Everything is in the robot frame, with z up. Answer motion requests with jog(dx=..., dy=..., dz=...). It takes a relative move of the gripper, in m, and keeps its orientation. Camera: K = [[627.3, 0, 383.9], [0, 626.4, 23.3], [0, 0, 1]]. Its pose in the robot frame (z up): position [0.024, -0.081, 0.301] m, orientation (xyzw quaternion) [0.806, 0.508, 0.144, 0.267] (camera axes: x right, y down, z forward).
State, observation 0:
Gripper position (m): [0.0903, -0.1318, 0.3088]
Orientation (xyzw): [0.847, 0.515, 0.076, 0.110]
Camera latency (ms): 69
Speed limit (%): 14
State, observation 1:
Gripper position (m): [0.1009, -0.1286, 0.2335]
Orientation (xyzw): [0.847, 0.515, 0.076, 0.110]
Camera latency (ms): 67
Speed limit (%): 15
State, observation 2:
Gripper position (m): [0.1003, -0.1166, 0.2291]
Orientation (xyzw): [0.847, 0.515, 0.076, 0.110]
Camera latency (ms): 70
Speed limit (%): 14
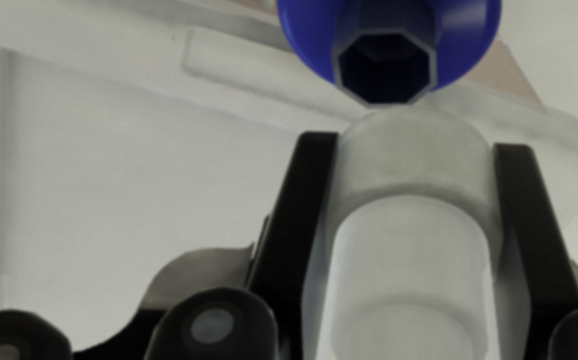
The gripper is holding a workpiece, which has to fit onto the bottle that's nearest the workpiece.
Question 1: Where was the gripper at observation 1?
[0.1009, -0.1286, 0.2335]
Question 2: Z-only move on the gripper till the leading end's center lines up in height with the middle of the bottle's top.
jog(dx=0.0000, dy=0.0000, dz=-0.0245)
